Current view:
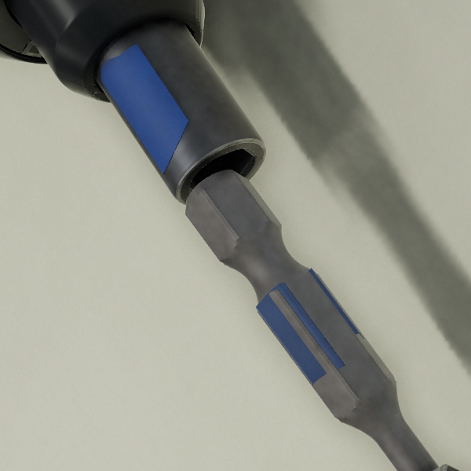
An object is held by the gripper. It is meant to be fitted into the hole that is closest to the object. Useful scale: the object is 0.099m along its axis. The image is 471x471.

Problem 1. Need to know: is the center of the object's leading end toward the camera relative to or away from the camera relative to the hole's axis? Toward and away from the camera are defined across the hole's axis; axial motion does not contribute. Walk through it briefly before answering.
Leading end at [210, 187], hole at [223, 174]
Gap along the axis ≈ 1.1 mm
Pushed straight in, it lands at [203, 178]
Its miss has a component of 7.0 px toward the camera
Scale that way ≈ 4.52 px/mm
Offset = 7.0 / 4.52 = 1.5 mm
Answer: toward
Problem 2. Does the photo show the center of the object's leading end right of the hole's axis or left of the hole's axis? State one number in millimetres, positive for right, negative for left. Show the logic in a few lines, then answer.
Leading end at [210, 187], hole at [223, 174]
Gap along the axis ≈ 1.1 mm
Pushed straight in, it lands at [203, 178]
Its miss has a component of 18.2 px left
Scale that way ≈ 10.32 px/mm
Offset = 18.2 / 10.32 = 1.8 mm
Answer: -1.8
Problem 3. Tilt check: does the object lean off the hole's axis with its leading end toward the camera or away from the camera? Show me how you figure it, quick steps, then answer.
Leading end at [210, 187]
30 mm back along its center line: [395, 438]
If it were straight, that would be at [383, 444]
The difference has a component of 1.9 px away from the camera
At about 1.11 px/mm, that's 1.9 / 1.11 = 1.7 mm
Its tail end leans asin(1.7 / 30) = 3° that way, so its leading end points toward the camera
Answer: toward
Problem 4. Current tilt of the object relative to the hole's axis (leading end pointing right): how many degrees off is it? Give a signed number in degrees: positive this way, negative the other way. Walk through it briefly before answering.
Leading end at [210, 187]
30 mm back along its center line: [395, 438]
If it were straight, that would be at [383, 444]
The difference has a component of 13.9 px right
At about 10.61 px/mm, that's 13.9 / 10.61 = 1.3 mm
Its tail end leans asin(1.3 / 30) = 2° that way, so its leading end points left
Answer: -2
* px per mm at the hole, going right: 10.2
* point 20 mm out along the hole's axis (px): [335, 340]
